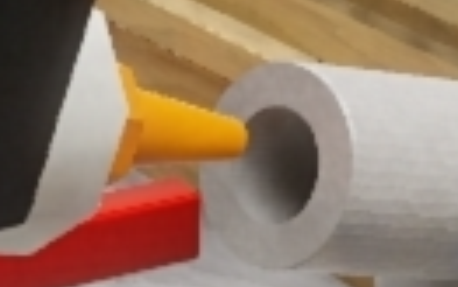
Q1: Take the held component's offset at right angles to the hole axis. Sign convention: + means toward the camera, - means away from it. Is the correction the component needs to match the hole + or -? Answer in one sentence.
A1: The correction is +.
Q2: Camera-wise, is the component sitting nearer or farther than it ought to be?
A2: farther
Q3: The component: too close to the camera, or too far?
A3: Too far
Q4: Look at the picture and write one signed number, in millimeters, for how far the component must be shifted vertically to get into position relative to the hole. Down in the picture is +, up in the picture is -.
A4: +2 mm
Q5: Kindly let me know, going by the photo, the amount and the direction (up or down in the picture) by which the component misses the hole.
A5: Up, 2 mm
